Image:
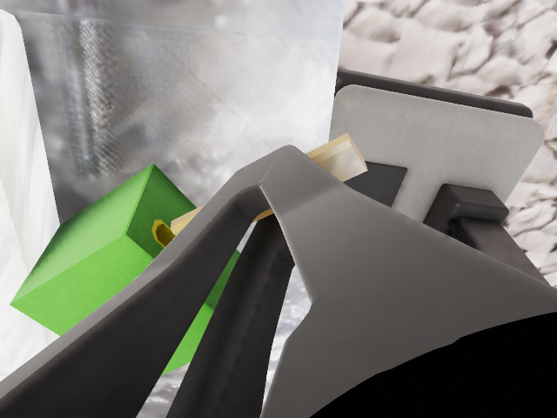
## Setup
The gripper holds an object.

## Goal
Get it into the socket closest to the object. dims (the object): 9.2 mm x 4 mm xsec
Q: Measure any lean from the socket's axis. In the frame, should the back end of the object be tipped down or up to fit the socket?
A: up

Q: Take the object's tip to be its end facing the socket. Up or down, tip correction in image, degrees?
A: Down 4°

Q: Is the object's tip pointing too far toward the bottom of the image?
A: No

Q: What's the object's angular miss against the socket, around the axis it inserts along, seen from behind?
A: 9 degrees counterclockwise

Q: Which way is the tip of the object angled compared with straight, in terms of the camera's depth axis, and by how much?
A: Away from the camera, 5°
